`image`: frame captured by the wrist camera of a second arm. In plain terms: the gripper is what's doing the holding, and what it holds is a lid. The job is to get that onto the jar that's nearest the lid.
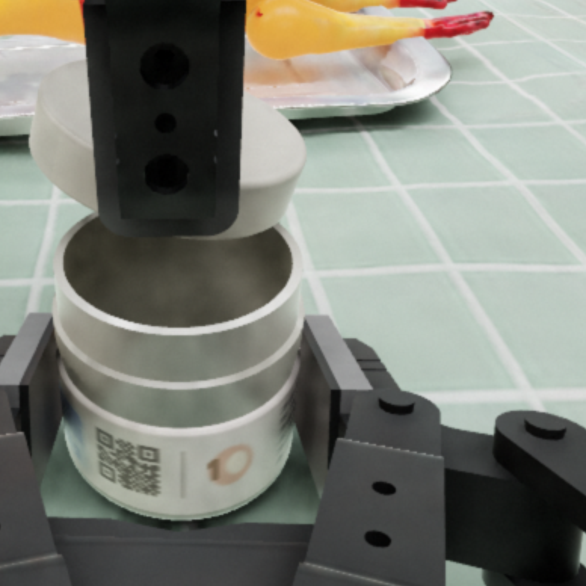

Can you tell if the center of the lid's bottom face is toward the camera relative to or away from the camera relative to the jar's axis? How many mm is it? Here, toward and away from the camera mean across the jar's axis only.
away, 18.1 mm

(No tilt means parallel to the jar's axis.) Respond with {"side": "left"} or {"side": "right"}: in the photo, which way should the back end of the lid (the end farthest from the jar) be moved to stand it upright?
{"side": "left"}

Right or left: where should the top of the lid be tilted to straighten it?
left

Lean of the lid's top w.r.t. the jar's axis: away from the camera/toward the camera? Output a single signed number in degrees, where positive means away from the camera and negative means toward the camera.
-1

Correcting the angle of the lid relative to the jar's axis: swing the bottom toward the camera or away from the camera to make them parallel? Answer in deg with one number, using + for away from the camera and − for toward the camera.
-1

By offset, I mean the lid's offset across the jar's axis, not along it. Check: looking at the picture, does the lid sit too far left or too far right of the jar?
Too far left
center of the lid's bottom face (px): (160, 162)
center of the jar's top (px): (176, 253)
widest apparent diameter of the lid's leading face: 268 px
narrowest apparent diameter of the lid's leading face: 121 px
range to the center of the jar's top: 13.6 cm
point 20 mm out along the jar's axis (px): (175, 157)
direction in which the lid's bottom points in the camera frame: [-0.22, 0.84, 0.50]
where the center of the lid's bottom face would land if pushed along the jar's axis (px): (161, 205)
